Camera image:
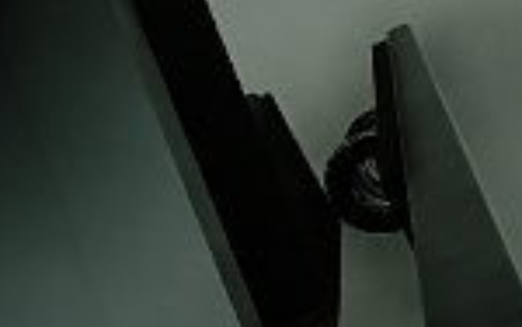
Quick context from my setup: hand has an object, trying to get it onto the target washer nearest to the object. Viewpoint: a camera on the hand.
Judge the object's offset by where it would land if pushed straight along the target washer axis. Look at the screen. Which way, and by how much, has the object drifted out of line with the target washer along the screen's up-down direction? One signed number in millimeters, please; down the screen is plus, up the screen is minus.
+2 mm
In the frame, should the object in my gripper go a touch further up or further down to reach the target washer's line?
up
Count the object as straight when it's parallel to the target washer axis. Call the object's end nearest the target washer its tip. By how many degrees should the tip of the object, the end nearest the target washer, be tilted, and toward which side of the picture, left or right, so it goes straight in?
19° to the right
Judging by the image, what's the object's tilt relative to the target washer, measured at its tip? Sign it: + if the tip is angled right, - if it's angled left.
-19°
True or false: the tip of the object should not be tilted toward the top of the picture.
True
